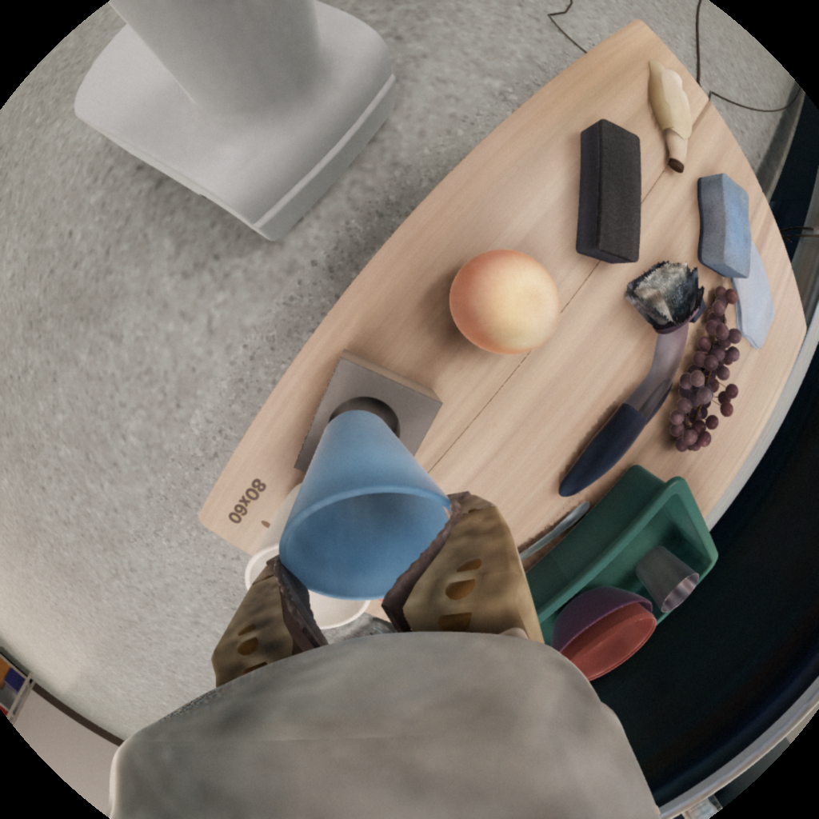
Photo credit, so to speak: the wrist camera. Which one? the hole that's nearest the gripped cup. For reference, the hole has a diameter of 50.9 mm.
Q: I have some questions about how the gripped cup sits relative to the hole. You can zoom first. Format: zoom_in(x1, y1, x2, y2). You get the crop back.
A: zoom_in(220, 320, 510, 610)
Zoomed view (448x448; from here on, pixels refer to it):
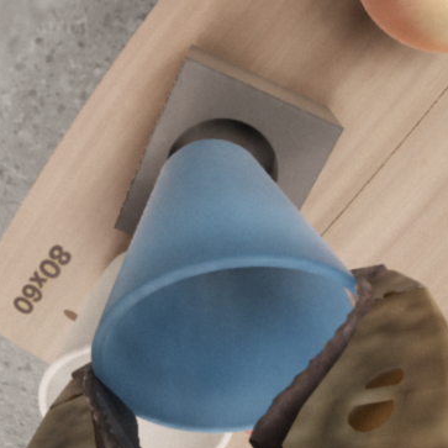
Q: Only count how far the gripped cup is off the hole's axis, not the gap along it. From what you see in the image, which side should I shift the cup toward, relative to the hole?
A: The right
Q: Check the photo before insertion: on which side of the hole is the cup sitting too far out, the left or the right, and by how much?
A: The left, 5 mm
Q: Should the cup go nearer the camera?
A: No
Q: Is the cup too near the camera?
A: Yes
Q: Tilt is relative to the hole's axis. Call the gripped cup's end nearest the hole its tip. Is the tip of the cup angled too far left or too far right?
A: Too far left
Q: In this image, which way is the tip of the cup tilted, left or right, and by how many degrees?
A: Left, 6 degrees
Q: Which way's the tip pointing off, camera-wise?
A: Toward the camera.
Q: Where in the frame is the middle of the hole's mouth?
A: (221, 172)
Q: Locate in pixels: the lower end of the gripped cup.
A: (209, 180)
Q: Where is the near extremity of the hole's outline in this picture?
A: (223, 118)
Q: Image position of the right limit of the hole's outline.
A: (278, 173)
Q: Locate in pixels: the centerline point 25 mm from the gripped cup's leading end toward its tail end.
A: (215, 218)
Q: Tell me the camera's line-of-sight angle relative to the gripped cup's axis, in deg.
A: 35
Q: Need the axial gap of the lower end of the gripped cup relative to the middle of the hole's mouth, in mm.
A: 18
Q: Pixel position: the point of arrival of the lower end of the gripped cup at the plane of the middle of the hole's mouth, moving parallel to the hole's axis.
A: (210, 165)
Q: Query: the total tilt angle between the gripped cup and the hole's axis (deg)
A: 14
